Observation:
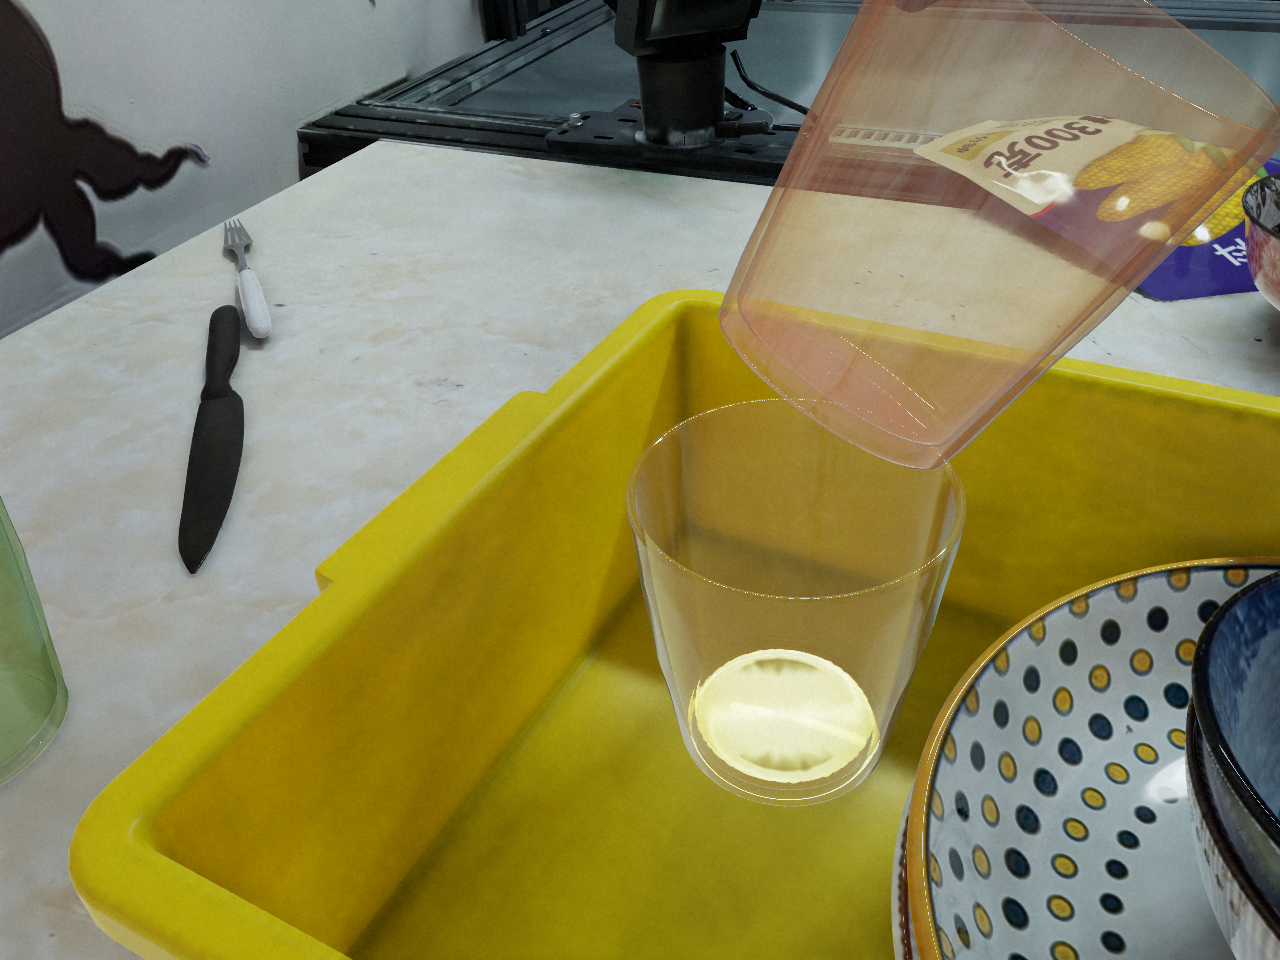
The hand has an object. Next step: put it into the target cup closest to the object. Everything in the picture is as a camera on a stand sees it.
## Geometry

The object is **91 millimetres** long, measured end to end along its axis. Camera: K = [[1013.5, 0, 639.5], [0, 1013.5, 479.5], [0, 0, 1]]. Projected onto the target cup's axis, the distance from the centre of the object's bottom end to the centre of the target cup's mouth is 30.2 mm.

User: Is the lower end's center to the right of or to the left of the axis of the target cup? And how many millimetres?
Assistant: right, 7.3 mm

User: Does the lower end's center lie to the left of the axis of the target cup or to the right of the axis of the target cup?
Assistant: right

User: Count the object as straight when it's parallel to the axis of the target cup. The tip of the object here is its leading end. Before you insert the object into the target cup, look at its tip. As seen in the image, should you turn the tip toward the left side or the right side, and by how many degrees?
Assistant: The right side, 31 degrees

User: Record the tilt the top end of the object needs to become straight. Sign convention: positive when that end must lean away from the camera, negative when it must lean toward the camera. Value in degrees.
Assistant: -14°

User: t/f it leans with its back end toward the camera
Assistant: false

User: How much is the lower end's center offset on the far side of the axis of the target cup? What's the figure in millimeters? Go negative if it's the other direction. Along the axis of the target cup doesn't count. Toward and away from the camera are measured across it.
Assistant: -1.4

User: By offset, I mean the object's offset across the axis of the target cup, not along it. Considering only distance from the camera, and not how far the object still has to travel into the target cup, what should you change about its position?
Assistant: Move it farther from the camera
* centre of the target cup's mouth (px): (792, 486)
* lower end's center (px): (828, 387)
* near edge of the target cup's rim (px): (784, 595)
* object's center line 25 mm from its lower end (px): (893, 297)
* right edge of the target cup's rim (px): (957, 495)
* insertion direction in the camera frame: [0.06, 0.80, 0.60]
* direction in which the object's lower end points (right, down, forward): [-0.50, 0.76, 0.42]
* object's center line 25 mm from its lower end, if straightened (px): (835, 289)
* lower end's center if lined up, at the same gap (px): (796, 383)
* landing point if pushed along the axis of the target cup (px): (821, 491)
